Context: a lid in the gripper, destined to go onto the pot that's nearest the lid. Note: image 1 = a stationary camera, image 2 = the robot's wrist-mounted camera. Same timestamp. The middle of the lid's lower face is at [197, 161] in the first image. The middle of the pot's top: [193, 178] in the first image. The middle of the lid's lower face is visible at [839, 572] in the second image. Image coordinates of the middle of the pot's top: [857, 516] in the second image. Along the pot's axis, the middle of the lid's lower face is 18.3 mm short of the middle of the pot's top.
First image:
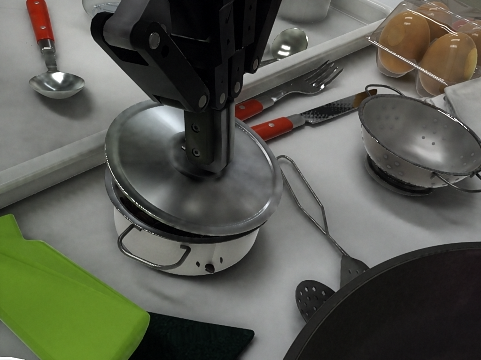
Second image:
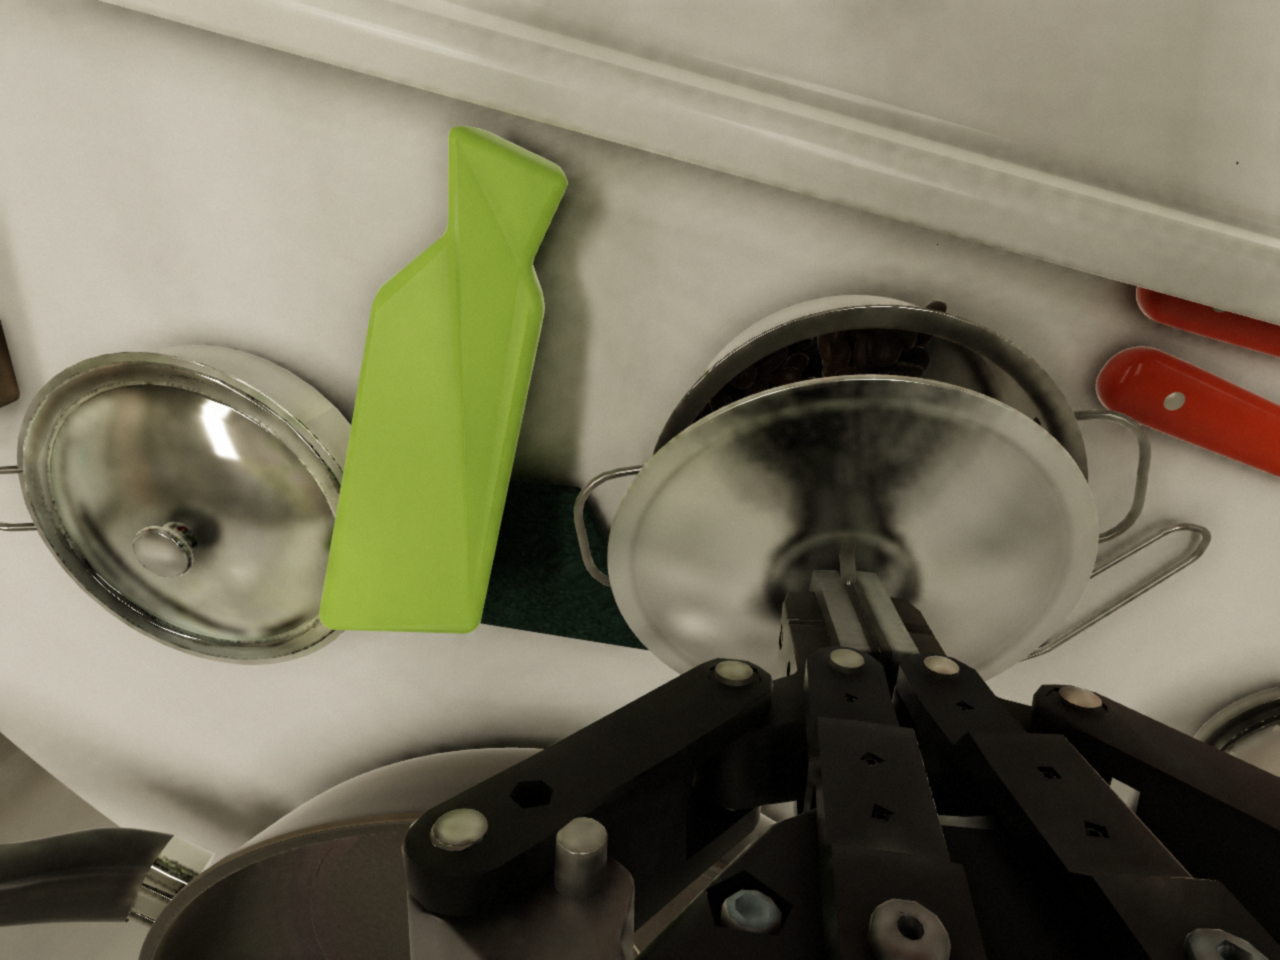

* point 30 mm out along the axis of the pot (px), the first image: [200, 137]
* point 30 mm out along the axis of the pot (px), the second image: [878, 593]
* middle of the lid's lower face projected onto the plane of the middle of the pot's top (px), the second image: [829, 528]
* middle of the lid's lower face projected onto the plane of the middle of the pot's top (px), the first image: [193, 186]
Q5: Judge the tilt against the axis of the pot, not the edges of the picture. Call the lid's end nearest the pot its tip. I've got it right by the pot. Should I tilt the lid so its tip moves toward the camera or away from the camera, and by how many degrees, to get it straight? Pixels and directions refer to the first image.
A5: Tip toward the camera, 5°
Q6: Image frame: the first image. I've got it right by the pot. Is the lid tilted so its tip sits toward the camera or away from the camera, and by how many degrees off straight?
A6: Tip away from the camera, 5°
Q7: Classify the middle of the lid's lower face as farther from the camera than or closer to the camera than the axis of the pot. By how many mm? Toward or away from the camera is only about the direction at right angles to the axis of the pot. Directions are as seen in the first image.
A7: 6.9 mm closer
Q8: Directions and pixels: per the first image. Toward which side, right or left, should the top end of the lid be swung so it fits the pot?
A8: left
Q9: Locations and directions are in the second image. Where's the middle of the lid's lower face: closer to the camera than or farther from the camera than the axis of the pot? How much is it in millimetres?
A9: 1.4 mm farther
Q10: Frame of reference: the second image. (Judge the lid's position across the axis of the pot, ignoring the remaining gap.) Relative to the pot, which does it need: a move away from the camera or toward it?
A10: toward
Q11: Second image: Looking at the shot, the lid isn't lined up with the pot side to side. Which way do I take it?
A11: Right
